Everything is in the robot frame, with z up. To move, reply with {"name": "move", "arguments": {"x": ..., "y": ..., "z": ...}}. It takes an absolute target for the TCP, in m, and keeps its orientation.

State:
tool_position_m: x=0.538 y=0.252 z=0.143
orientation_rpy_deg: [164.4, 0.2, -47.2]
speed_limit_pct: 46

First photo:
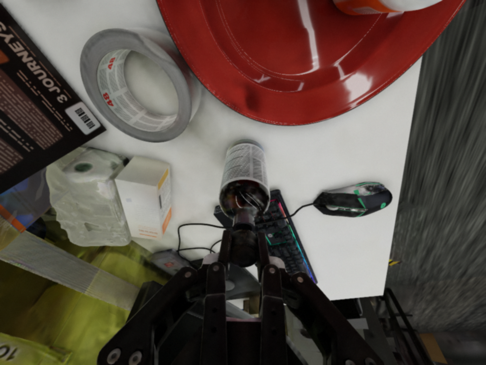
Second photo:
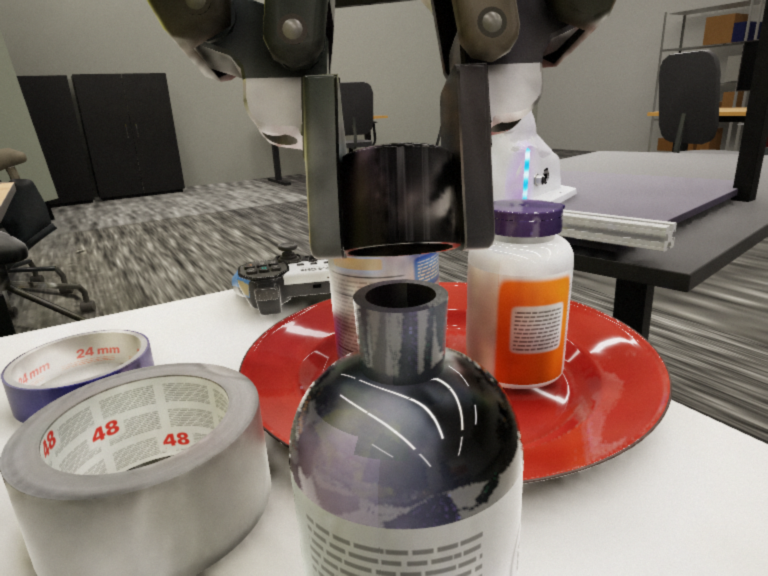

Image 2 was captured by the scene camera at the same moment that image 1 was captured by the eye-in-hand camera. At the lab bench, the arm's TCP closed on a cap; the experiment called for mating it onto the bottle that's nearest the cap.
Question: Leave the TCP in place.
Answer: {"name": "move", "arguments": {"x": 0.538, "y": 0.252, "z": 0.143}}
